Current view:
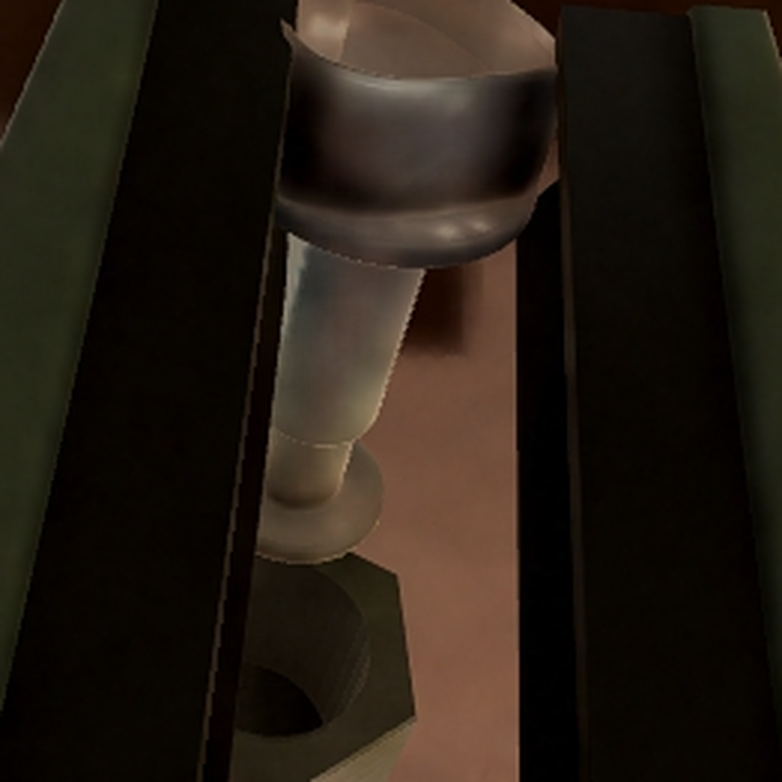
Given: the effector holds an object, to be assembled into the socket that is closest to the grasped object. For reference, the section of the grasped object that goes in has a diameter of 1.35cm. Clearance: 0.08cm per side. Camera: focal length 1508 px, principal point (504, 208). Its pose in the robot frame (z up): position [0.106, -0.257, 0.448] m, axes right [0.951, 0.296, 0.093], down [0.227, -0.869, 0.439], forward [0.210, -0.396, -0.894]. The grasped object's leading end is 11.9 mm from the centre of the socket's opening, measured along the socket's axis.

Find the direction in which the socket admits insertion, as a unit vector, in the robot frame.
[0.03, -0.95, -0.30]
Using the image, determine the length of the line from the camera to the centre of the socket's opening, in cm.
12.2 cm
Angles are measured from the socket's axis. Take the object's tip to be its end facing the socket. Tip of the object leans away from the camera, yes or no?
No
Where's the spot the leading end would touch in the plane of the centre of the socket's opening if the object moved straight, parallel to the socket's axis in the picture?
(262, 583)
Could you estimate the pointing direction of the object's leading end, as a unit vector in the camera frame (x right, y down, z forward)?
[-0.26, 0.77, 0.58]
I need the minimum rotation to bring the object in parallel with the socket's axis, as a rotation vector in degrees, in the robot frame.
[6, 0, -1]
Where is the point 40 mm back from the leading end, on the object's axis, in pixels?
(412, 44)
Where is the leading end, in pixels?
(290, 496)
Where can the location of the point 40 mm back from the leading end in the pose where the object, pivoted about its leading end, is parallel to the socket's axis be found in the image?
(421, 89)
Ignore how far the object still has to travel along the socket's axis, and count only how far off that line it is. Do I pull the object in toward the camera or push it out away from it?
Pull it in toward the camera, 4.7 mm.
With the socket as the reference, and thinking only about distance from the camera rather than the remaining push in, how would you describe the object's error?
Further from the camera than the target
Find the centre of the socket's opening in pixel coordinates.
(273, 643)
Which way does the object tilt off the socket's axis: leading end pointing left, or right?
right
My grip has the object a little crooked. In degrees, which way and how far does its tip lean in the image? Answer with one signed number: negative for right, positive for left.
-2°
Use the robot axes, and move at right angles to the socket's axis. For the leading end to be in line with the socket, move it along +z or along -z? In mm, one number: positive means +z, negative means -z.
4.8
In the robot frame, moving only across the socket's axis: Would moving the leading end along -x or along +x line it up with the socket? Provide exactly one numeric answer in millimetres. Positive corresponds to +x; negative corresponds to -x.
1.4
